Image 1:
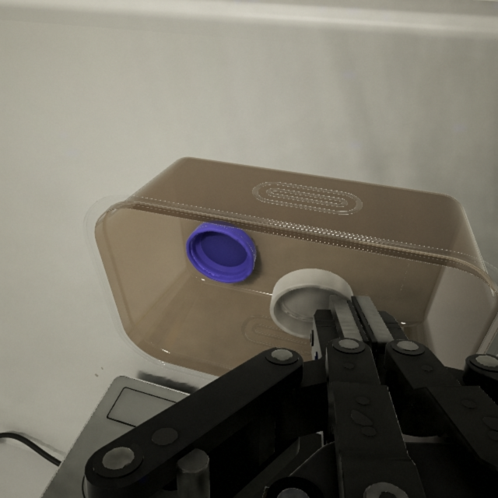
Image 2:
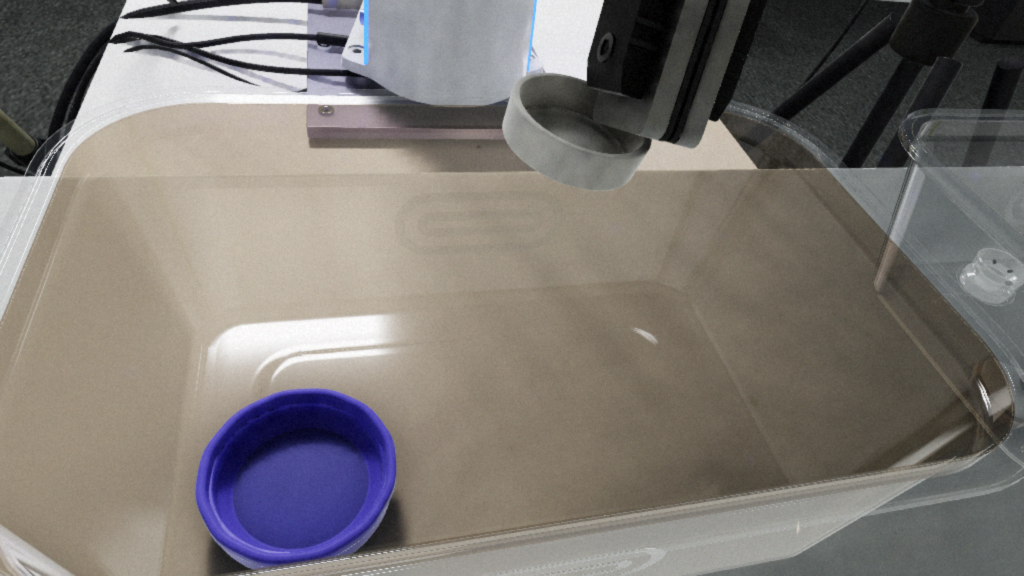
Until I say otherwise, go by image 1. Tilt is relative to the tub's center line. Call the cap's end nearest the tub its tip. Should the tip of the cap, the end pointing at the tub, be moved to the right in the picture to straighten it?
Yes
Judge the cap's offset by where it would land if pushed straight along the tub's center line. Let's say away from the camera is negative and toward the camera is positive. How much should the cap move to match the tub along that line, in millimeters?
-30.2 mm
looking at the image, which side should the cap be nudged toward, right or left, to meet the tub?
left
